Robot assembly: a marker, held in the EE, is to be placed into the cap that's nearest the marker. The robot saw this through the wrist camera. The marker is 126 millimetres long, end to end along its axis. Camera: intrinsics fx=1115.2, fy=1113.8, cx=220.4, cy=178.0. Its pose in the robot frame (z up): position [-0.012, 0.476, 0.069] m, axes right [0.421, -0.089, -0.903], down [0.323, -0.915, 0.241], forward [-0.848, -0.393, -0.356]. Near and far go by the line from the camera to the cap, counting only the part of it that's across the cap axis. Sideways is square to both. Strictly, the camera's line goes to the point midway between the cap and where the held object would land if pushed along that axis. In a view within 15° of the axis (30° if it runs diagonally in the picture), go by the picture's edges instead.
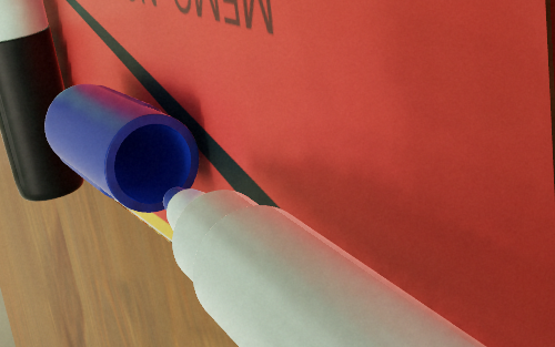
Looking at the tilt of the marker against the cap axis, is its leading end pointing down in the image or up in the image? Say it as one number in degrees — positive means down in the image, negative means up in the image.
-3

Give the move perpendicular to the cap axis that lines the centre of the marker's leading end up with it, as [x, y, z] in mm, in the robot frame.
[-0.1, 0.7, -3.2]

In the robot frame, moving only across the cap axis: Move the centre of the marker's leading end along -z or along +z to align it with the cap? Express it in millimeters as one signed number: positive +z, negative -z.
-3.2

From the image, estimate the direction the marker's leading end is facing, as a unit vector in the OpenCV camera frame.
[-0.34, -0.24, 0.91]

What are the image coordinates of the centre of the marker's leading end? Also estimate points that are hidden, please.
(174, 199)

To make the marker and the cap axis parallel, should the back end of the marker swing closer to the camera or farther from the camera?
farther

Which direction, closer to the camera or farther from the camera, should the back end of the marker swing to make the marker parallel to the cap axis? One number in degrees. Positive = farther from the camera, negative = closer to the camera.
+3

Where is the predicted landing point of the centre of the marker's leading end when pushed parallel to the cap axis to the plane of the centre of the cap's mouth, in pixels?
(134, 173)

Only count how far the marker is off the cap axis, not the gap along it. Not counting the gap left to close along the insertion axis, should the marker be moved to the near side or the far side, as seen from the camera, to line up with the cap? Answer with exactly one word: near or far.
far

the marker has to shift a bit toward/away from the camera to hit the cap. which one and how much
away, 1.9 mm

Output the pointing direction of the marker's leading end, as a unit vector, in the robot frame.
[-0.99, -0.10, -0.07]

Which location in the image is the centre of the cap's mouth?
(153, 164)

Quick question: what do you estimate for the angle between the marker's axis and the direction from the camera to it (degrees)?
24

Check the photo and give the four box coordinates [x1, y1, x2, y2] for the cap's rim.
[114, 123, 190, 203]

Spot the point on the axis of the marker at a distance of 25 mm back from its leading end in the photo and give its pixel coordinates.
(240, 255)

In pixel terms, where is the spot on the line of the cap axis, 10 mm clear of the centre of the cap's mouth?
(179, 179)

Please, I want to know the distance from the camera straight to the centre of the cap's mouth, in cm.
16.6 cm

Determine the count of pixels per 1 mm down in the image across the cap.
6.7
